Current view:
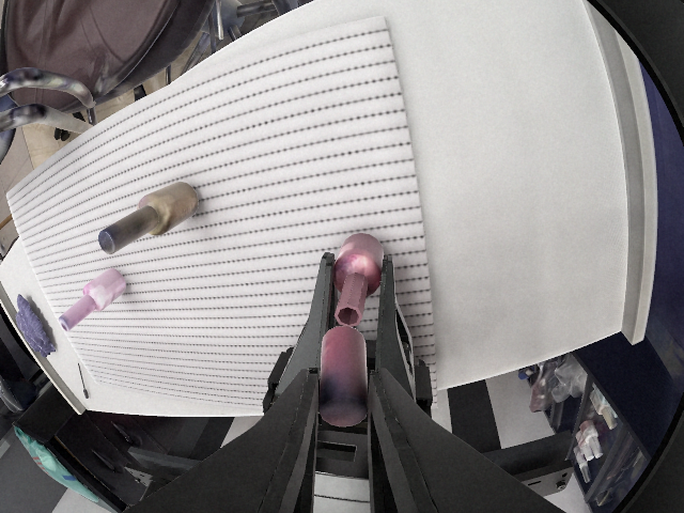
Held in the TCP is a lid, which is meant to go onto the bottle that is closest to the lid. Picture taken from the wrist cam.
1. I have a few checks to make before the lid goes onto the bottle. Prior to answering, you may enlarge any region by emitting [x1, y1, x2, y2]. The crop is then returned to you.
[220, 240, 440, 460]
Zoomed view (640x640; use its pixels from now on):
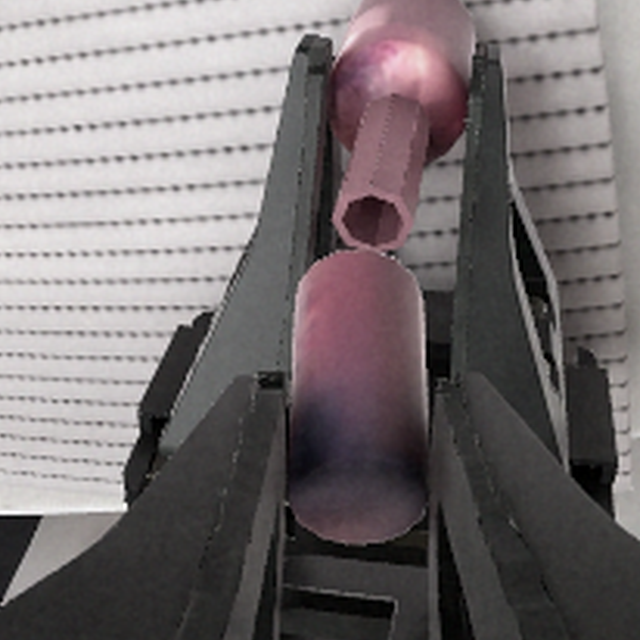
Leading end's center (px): [358, 298]
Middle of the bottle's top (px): [372, 221]
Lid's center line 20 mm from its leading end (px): [358, 410]
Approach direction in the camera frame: [0.14, -0.42, 0.90]
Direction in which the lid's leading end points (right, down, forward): [0.01, -0.39, 0.92]
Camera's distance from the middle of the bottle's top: 14.1 cm
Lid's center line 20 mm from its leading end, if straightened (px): [333, 413]
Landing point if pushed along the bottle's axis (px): [381, 195]
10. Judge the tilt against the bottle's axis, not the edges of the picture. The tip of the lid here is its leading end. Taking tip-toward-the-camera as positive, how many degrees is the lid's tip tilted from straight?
-3 degrees
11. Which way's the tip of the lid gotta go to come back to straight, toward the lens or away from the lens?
Toward
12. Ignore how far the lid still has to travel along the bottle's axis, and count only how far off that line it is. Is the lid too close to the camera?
Yes.
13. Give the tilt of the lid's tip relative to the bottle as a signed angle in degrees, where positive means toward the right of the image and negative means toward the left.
-8°
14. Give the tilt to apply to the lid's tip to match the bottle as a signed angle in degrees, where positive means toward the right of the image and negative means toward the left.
+8°
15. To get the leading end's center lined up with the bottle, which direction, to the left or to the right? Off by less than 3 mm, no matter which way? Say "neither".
neither
